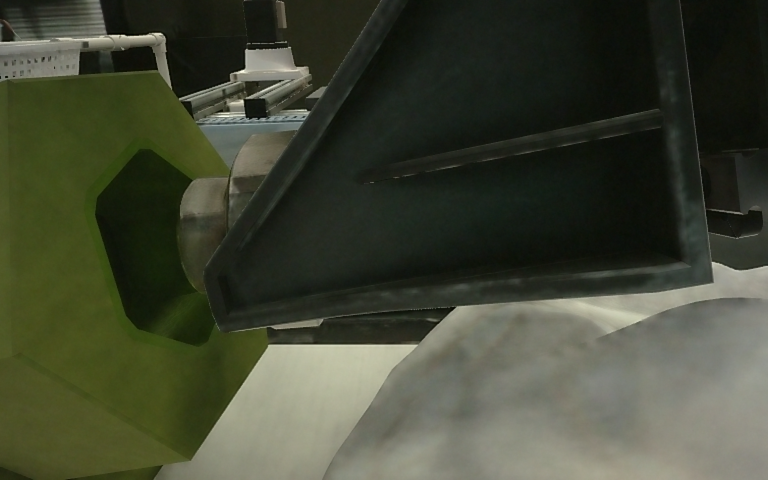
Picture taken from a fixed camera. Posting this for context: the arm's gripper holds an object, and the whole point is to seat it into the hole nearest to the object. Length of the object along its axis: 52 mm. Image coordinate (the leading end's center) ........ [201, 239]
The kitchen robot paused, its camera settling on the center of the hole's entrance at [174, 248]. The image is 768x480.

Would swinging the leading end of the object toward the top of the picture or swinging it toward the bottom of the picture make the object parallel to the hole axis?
Down

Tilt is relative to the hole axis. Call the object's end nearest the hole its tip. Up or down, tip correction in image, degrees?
Down 9°

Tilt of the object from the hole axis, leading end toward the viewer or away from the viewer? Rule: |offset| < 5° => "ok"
Toward

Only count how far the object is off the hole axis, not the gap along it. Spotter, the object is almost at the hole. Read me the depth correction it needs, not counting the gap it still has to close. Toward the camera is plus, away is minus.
+4 mm

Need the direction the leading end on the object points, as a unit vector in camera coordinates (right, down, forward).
[-0.99, 0.09, 0.08]

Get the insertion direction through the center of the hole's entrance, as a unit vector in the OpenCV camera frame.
[-0.95, 0.22, 0.23]

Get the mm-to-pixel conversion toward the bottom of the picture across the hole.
4.5

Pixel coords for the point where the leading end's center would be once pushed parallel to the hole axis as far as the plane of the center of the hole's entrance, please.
[183, 243]
